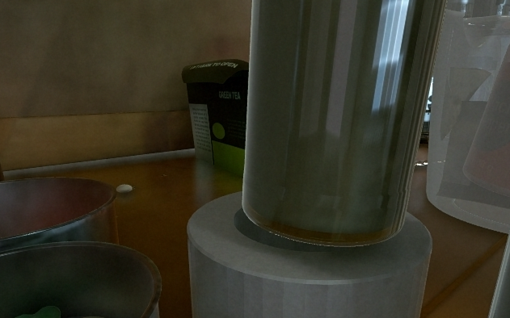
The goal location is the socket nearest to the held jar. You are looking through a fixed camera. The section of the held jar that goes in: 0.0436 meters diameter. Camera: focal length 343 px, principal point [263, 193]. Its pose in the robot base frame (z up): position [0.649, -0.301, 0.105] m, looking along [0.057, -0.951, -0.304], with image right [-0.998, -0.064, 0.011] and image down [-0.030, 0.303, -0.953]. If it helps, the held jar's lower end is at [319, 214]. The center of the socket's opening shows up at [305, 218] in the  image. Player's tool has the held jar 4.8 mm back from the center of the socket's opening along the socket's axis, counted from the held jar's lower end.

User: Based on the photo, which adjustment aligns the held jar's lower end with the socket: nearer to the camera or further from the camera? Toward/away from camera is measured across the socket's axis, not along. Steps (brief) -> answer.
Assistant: Leading end at [319, 214], socket at [305, 218]
Gap along the axis ≈ 4.8 mm
Pushed straight in, it lands at [318, 230]
Its miss has a component of 10.9 px nearer to the camera
Scale that way ≈ 1.29 px/mm
Offset = 10.9 / 1.29 = 8.4 mm
Final answer: Further

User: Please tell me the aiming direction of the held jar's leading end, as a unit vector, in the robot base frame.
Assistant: [0.05, 0.01, -1.00]

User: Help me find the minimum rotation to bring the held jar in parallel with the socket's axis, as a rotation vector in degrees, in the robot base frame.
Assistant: [0, 3, 0]

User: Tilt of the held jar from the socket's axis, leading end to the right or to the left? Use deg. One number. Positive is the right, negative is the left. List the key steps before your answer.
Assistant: Leading end at [319, 214]
50 mm back along its center line: [343, 17]
If it were straight, that would be at [332, 16]
The difference has a component of 10.8 px to the right
At about 4.32 px/mm, that's 10.8 / 4.32 = 2.5 mm
Its top leans asin(2.5 / 50) = 3° that way, so its leading end points to the left
Final answer: -3

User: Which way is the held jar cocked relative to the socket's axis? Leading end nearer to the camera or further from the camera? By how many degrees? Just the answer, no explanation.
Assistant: Nearer, 1°

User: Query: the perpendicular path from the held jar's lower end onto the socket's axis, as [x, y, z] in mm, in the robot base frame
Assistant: [3.3, -8.8, 0.0]
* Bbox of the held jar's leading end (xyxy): [242, 191, 401, 250]
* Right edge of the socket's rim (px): [379, 223]
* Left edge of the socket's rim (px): [235, 213]
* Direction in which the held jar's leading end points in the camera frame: [-0.06, 0.95, 0.30]
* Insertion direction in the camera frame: [-0.01, 0.95, 0.30]
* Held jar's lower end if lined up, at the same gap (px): [305, 204]
